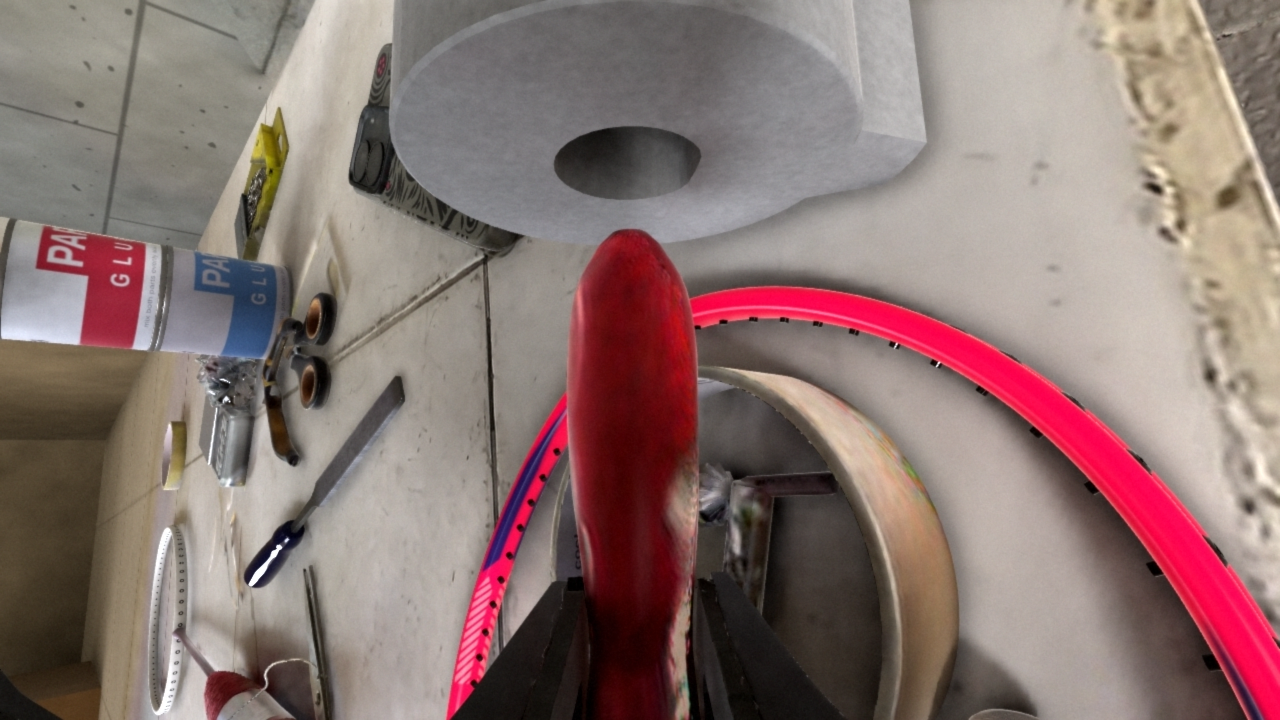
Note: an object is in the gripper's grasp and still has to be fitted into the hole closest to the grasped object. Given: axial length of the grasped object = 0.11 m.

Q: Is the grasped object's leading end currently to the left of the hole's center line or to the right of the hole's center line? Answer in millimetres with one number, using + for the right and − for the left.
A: -0.3

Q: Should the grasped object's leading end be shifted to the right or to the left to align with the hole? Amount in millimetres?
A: right, 0.3 mm

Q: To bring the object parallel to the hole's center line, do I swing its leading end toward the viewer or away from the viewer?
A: away

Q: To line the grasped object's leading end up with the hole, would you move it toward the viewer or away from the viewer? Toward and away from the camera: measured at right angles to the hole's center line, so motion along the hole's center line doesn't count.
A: away

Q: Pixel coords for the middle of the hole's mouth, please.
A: (628, 167)

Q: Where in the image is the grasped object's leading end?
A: (629, 233)

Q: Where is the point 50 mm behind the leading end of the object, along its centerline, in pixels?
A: (637, 554)

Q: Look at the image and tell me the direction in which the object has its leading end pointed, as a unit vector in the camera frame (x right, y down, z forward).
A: [-0.03, -0.99, 0.12]

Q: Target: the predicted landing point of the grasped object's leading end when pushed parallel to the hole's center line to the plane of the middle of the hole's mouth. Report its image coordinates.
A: (626, 149)
